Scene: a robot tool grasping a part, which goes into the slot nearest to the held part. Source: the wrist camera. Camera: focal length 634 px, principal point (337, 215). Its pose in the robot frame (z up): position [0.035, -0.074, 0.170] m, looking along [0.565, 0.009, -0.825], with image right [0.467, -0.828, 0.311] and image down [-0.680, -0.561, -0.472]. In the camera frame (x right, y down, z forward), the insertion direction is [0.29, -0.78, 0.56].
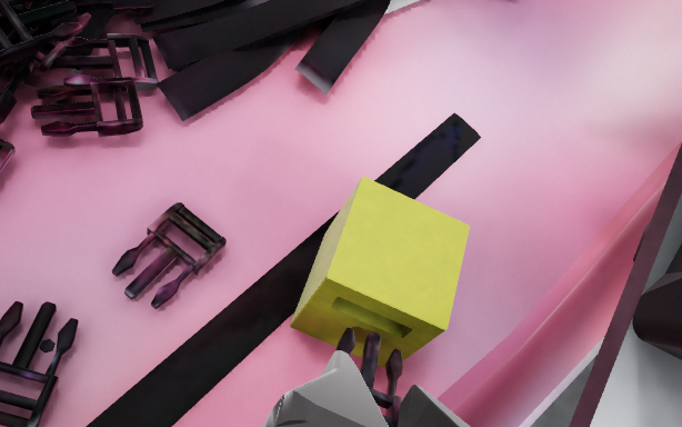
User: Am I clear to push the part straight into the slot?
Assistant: No. Swing the part's tail end 4° left and 16° to the far side, pivoting on its leading end. Move the part 2.4 mm left and 8.5 mm to the near side. Then push it straight in.

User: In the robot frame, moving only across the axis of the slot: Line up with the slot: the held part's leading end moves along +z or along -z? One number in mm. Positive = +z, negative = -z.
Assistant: +7.6

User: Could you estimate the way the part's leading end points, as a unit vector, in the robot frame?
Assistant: [0.94, 0.20, -0.29]

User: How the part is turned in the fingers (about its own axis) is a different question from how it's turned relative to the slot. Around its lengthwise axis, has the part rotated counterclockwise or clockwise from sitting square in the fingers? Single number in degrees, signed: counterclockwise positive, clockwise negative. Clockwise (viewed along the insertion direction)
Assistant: 0

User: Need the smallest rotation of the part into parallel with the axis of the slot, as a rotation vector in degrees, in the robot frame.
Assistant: [3, -16, 0]
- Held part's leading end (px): (374, 335)
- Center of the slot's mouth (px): (370, 318)
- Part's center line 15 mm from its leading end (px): (367, 373)
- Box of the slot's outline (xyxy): [329, 296, 413, 338]
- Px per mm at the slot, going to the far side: 1.5
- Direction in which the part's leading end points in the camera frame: [0.18, -0.61, 0.77]
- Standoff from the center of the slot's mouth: 1.2 mm
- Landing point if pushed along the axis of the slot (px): (375, 331)
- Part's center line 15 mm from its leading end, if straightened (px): (361, 379)
